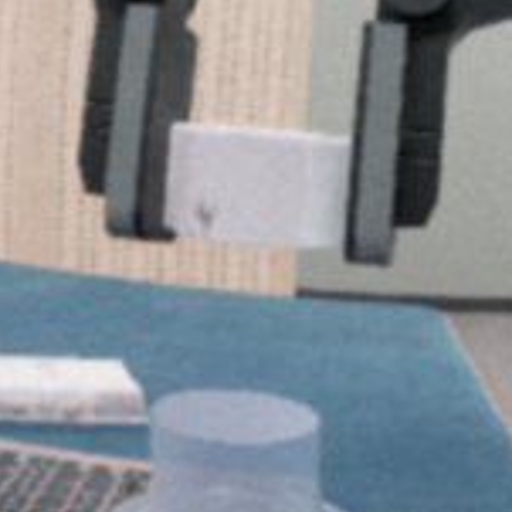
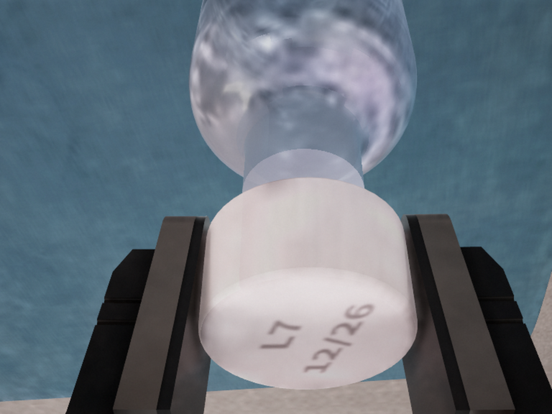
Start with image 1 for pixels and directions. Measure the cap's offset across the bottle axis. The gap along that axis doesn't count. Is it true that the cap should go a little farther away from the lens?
No
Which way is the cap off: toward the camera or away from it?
Away from the camera, 15.4 mm.
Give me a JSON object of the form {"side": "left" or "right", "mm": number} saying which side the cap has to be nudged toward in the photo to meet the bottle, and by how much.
{"side": "left", "mm": 2.9}
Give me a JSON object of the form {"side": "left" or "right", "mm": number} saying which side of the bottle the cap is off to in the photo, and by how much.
{"side": "right", "mm": 2.9}
